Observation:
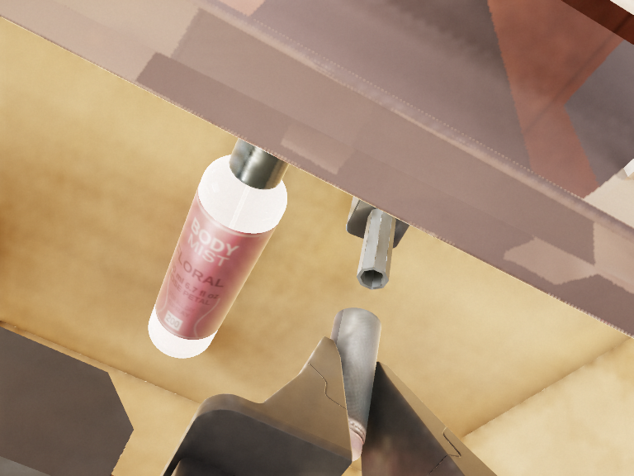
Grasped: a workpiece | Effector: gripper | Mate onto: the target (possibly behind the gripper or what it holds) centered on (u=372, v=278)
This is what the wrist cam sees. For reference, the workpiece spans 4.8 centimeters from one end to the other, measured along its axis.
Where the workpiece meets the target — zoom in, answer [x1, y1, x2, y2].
[240, 260, 440, 460]
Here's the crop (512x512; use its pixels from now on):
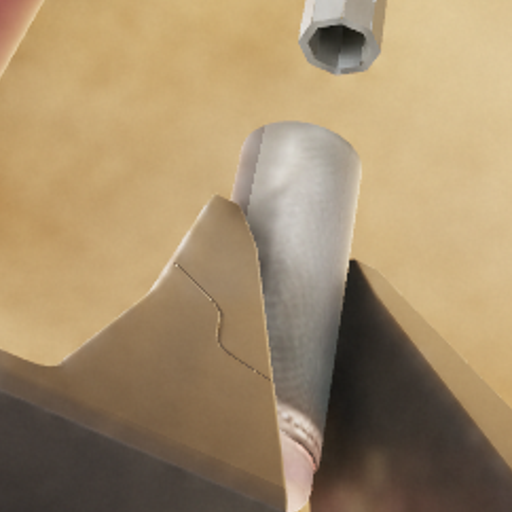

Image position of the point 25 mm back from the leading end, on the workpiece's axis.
(272, 317)

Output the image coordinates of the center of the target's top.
(339, 47)

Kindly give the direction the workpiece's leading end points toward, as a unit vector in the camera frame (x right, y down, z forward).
[0.20, -0.65, 0.73]

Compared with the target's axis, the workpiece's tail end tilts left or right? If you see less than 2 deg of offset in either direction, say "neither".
neither

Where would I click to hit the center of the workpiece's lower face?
(301, 161)

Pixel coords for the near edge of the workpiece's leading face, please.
(307, 122)

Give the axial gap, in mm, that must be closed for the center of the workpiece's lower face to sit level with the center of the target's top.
25.4 mm

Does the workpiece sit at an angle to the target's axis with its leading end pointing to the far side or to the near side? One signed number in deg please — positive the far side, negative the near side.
-1

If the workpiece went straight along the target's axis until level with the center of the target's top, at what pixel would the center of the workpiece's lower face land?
(322, 36)

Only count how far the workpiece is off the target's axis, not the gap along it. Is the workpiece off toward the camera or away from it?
toward

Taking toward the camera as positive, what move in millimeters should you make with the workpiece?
-1.7 mm
